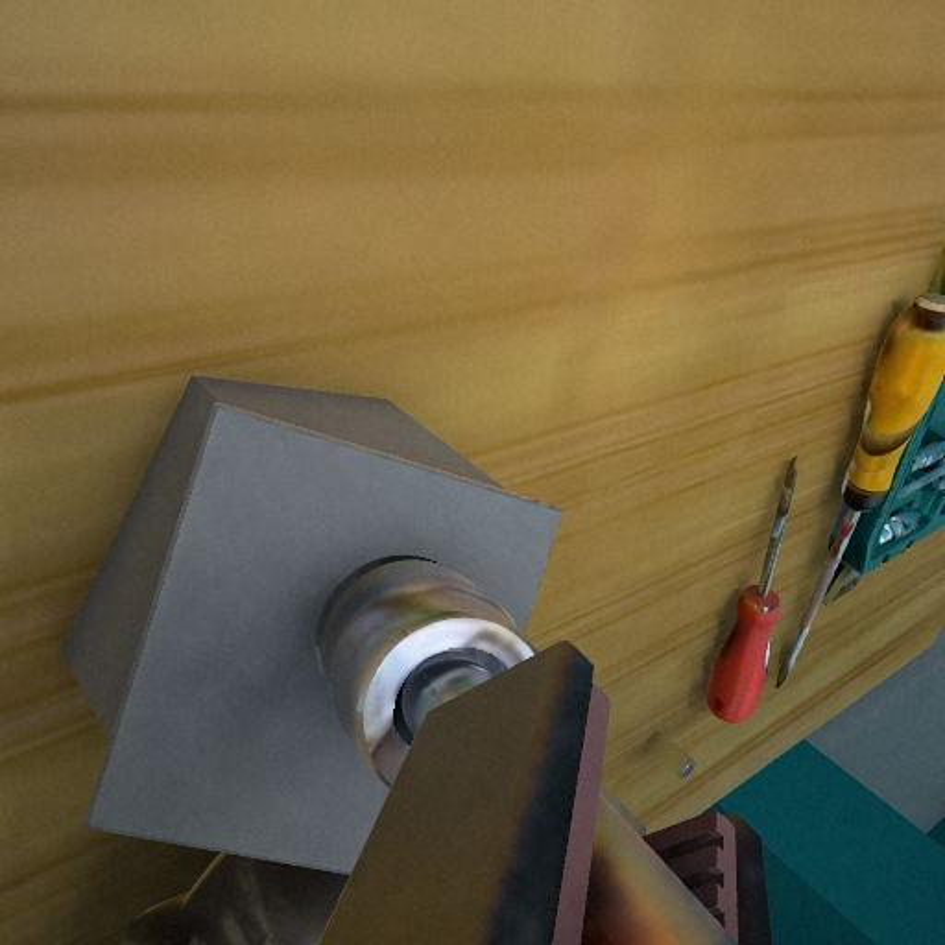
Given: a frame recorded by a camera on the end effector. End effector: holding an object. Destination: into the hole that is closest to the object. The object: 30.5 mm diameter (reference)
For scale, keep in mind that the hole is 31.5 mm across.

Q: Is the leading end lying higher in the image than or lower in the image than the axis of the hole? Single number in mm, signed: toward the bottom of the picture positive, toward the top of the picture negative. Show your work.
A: Leading end at [408, 645], hole at [400, 638]
Gap along the axis ≈ 11.8 mm
Pushed straight in, it lands at [397, 628]
Its miss has a component of 9.4 px toward the top of the picture
Scale that way ≈ 5.24 px/mm
Offset = 9.4 / 5.24 = 1.8 mm
So: -1.8
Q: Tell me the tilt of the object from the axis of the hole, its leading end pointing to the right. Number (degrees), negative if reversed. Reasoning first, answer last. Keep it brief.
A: Leading end at [408, 645]
50 mm back along its center line: [486, 749]
If it were straight, that would be at [482, 756]
The difference has a component of 4.7 px to the right
At about 8.03 px/mm, that's 4.7 / 8.03 = 0.6 mm
Its back end leans asin(0.6 / 50) = 1° that way, so its leading end points to the left
So: -1
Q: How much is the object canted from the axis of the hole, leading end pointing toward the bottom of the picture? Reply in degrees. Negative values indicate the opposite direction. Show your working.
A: Leading end at [408, 645]
50 mm back along its center line: [486, 749]
If it were straight, that would be at [482, 756]
The difference has a component of 5.8 px toward the top of the picture
At about 8.03 px/mm, that's 5.8 / 8.03 = 0.7 mm
Its back end leans asin(0.7 / 50) = 1° that way, so its leading end points toward the bottom of the picture
So: 1
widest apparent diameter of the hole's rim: 171 px
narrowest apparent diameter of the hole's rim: 160 px
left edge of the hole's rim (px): [315, 643]
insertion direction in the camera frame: [-0.25, -0.08, 0.97]
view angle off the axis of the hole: 18°
